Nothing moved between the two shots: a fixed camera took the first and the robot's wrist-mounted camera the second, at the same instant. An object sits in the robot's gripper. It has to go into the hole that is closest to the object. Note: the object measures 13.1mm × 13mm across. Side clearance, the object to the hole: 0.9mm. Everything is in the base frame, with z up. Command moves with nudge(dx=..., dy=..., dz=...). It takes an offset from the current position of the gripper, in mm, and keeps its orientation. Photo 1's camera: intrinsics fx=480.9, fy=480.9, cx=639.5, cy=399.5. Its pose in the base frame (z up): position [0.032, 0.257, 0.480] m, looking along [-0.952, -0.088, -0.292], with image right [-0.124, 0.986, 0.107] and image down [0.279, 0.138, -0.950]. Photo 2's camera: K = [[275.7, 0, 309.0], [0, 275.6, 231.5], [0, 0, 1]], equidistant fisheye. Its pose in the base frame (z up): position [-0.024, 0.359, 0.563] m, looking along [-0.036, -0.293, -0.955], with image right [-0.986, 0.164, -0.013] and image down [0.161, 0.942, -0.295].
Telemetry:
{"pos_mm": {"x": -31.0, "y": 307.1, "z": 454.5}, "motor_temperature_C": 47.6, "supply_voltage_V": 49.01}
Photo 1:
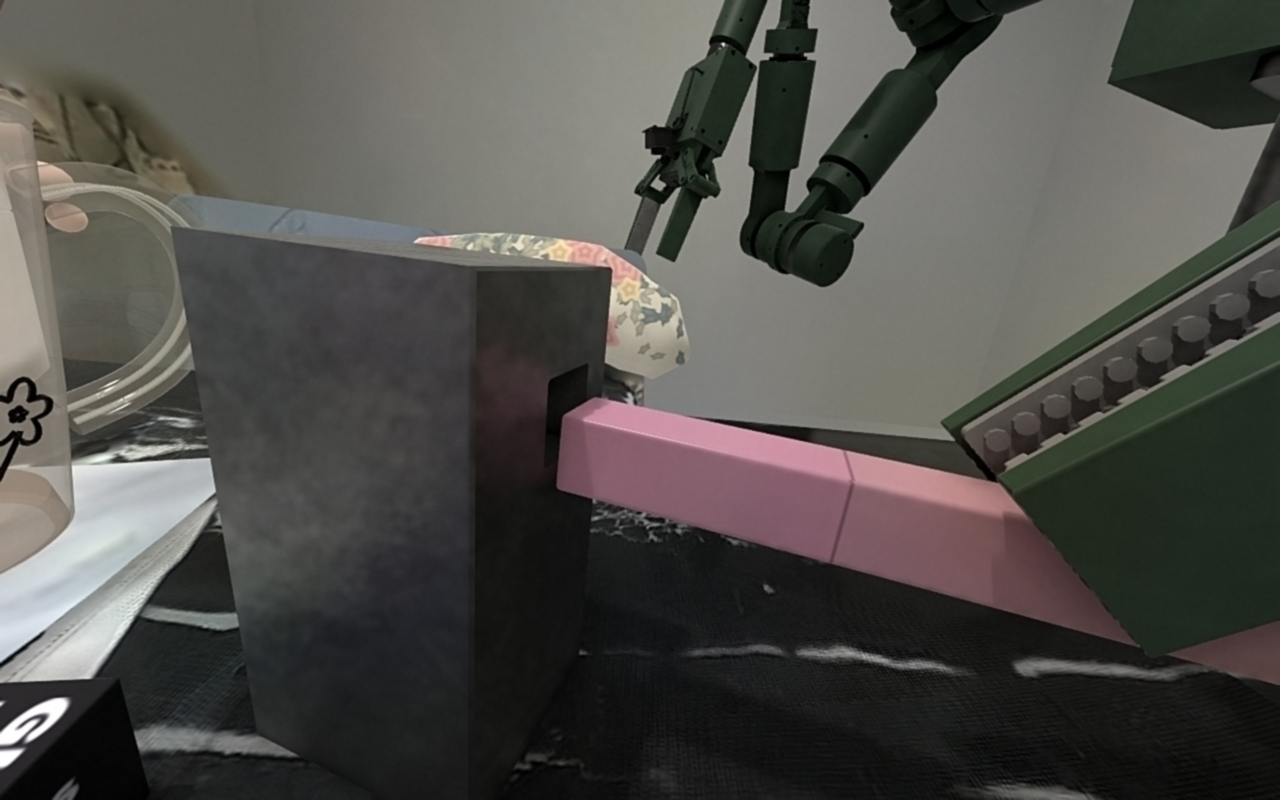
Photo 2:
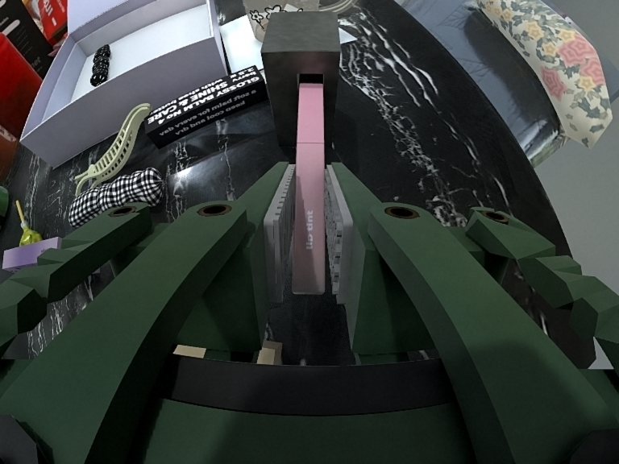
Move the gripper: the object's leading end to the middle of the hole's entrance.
nudge(dx=0.0, dy=-1.6, dz=4.7)
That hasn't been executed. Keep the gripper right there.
nudge(dx=0.0, dy=0.0, dz=0.0)
